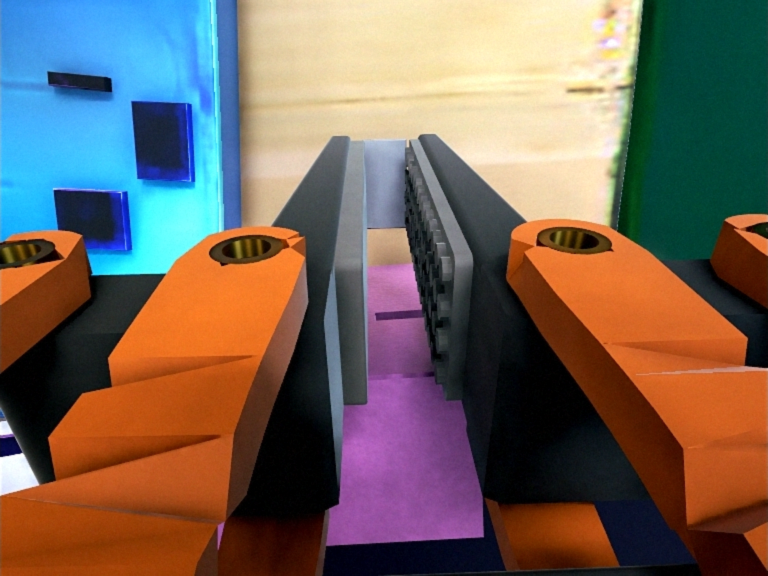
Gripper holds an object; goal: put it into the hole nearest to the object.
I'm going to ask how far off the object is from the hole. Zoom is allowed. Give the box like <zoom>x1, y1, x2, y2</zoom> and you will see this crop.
<zoom>270, 90, 510, 330</zoom>
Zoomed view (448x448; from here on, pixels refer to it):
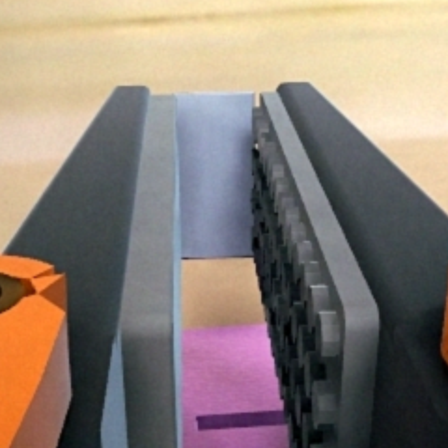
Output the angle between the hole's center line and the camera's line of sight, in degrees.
72.4°
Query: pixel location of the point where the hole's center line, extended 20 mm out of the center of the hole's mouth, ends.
[237, 262]
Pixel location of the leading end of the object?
[215, 257]
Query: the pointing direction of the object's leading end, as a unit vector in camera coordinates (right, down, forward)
[0.02, 0.97, 0.24]
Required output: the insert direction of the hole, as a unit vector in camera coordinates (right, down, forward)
[0.07, 0.97, 0.25]
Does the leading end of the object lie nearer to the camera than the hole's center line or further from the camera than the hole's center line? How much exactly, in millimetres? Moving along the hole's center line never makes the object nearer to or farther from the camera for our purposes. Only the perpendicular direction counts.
further, 4.9 mm
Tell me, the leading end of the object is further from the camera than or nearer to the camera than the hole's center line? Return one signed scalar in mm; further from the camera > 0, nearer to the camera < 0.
4.9
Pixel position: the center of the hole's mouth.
[247, 419]
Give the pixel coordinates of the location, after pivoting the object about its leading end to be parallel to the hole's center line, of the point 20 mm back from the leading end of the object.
[203, 93]
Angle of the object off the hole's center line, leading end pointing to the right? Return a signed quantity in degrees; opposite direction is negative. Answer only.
-3.1
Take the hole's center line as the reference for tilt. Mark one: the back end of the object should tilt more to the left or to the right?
left
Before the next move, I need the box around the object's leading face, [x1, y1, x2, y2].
[176, 255, 256, 259]
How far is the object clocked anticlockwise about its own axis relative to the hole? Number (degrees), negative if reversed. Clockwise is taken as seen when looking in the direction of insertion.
3.2
